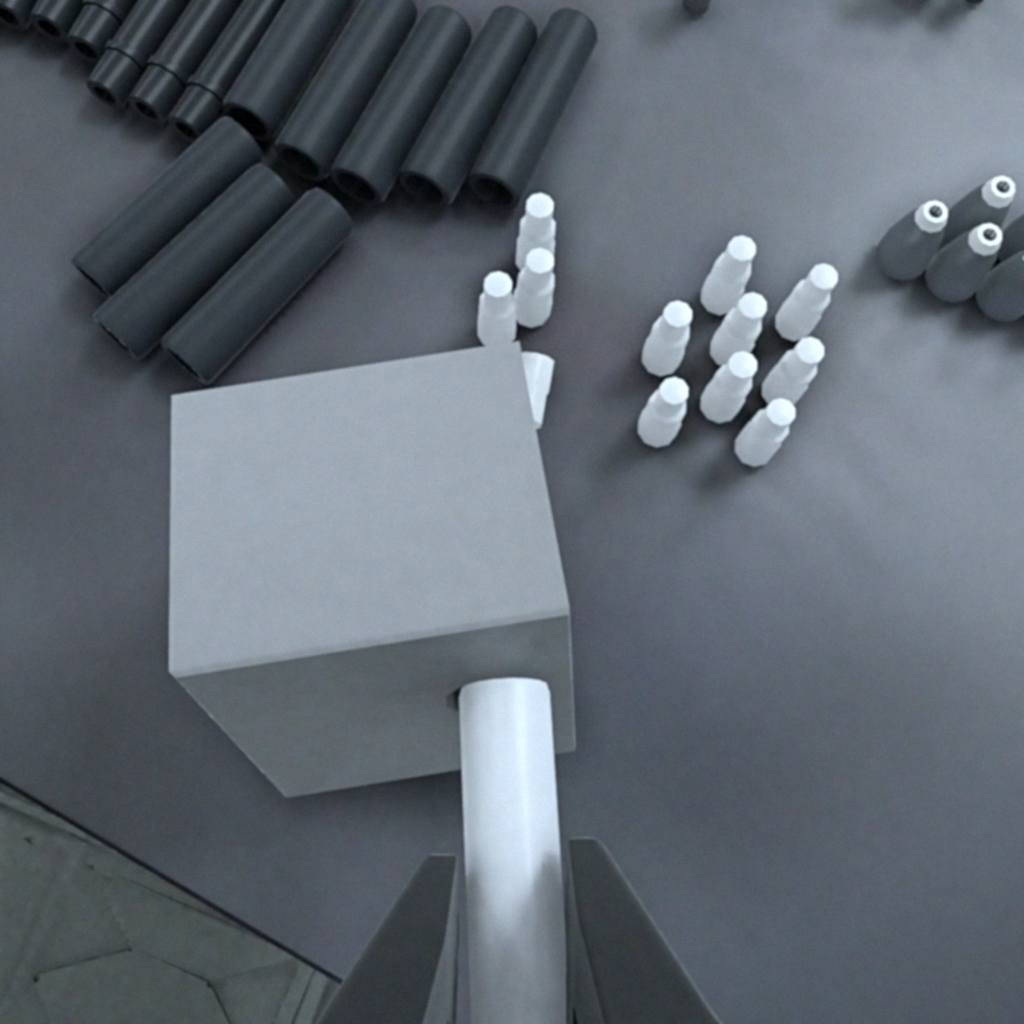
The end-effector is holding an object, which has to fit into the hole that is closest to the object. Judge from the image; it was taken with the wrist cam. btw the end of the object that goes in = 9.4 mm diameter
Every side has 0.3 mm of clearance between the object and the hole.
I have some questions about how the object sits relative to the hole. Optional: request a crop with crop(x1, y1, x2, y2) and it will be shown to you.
crop(300, 514, 810, 1024)
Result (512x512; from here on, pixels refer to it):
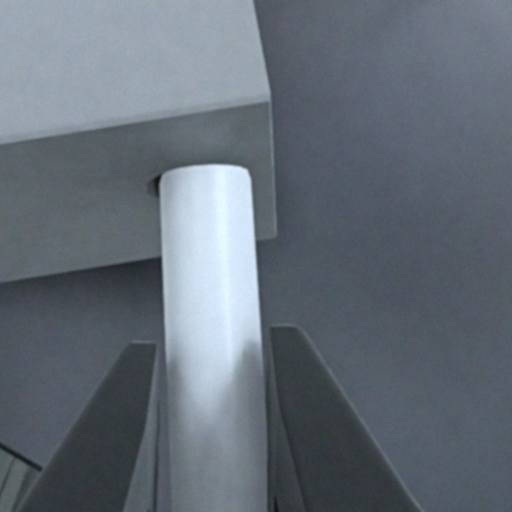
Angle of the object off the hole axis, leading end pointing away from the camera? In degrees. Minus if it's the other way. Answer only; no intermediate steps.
-9
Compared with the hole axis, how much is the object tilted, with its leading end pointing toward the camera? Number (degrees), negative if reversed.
9
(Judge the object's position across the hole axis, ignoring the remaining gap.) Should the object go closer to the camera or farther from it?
Farther
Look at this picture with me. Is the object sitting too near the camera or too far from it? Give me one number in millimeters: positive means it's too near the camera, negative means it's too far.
+9 mm
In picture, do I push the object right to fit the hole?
No
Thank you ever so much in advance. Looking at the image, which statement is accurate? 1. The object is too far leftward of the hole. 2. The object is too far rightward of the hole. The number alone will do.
2
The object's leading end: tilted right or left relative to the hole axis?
right
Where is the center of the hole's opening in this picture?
(189, 183)
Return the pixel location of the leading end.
(205, 173)
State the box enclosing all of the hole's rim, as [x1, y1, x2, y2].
[145, 165, 233, 199]
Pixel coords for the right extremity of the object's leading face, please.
(250, 171)
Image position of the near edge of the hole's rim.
(187, 166)
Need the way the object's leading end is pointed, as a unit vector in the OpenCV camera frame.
[-0.05, -0.94, 0.35]
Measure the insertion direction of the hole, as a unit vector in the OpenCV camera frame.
[-0.14, -0.86, 0.49]
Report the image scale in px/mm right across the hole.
8.8
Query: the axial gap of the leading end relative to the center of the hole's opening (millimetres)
3 mm
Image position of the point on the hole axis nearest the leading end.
(192, 205)
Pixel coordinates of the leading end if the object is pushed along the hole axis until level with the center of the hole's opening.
(201, 150)
